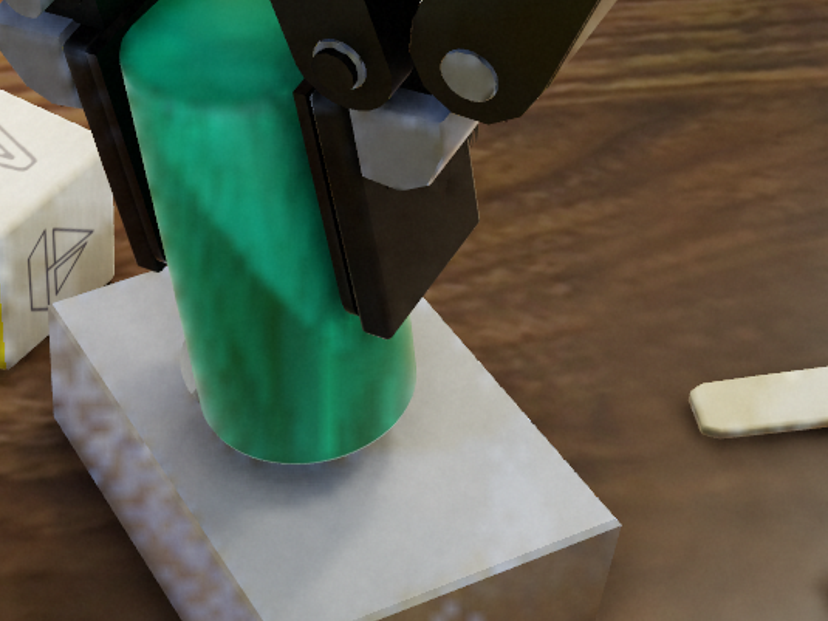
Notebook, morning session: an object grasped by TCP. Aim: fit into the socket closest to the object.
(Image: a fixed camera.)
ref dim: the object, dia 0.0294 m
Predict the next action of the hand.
Tilt the object's top 10° right, pivoting on its leading end. Move the object 3 mm left and 13 mm away from the camera. Then guide it straight in.
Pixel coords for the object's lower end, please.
(307, 387)
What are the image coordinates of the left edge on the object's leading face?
(201, 393)
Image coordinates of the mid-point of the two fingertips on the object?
(292, 232)
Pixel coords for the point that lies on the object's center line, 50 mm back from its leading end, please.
(255, 90)
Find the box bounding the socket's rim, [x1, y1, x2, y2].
[180, 289, 393, 437]
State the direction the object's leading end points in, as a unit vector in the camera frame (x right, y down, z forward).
[0.22, 0.66, 0.72]
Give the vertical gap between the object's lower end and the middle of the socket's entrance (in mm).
8 mm
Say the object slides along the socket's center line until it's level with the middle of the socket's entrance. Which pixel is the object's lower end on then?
(304, 426)
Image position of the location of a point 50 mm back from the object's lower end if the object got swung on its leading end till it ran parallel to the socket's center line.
(333, 81)
